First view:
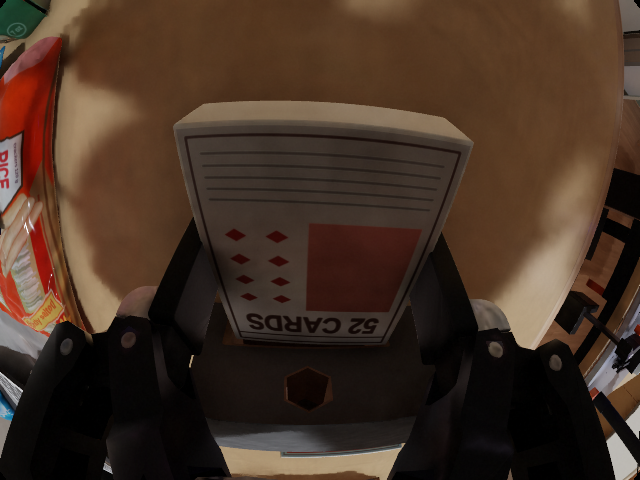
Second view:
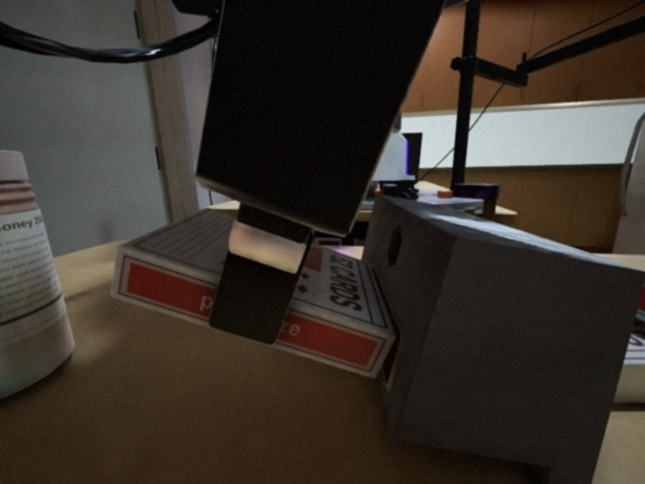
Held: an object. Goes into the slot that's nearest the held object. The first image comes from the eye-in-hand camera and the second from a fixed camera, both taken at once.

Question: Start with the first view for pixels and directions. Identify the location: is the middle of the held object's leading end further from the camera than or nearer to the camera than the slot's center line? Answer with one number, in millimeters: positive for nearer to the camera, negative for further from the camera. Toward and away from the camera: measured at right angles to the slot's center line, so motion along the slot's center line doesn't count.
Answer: -0.2

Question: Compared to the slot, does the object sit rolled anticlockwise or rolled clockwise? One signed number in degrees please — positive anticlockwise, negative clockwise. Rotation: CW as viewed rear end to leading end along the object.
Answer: -3

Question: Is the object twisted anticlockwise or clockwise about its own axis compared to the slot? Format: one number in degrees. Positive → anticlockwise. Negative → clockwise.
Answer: -3

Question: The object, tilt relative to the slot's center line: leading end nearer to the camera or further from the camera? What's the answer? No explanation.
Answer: further

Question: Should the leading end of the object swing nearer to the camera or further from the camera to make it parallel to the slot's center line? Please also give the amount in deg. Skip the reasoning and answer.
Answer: nearer, 9°

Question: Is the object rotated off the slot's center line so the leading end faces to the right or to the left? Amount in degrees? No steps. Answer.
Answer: right, 1°
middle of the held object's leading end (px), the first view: x=311, y=326
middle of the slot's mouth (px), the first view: x=306, y=329
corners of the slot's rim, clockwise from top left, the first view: x=237, y=311, x=374, y=313, x=382, y=345, x=230, y=343
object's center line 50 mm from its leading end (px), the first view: x=317, y=243
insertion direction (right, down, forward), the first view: [-0.07, 0.84, 0.54]
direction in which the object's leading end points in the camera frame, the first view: [-0.05, 0.74, 0.67]
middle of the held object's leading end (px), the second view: x=372, y=307
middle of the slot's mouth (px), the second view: x=378, y=311
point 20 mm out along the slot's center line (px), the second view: x=332, y=302
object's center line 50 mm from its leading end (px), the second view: x=262, y=271
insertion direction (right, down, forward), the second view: [0.98, 0.18, 0.01]
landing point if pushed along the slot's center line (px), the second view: x=377, y=308
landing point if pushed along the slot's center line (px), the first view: x=311, y=329
